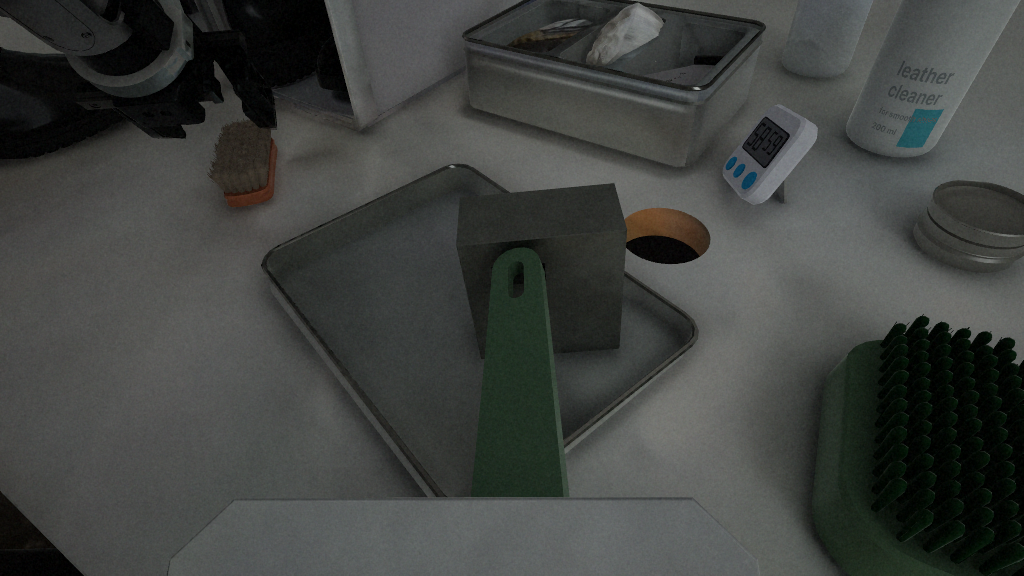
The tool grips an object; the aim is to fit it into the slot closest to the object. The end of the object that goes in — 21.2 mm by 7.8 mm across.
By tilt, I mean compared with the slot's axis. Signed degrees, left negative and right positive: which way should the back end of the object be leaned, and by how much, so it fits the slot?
+1.7°
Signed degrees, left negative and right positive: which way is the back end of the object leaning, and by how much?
-1.7°
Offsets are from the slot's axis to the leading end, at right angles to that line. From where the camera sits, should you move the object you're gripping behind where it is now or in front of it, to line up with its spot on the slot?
Behind
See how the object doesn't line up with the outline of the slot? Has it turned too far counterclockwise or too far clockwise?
counterclockwise
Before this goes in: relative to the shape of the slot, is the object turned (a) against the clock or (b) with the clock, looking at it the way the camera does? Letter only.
a
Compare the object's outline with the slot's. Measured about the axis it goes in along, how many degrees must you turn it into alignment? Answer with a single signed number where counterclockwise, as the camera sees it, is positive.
-10.8 degrees
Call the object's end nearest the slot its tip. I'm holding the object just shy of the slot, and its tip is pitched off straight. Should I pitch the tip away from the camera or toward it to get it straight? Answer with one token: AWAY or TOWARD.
AWAY
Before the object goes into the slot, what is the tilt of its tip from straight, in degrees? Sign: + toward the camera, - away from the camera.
+5.0°
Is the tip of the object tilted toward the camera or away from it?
toward
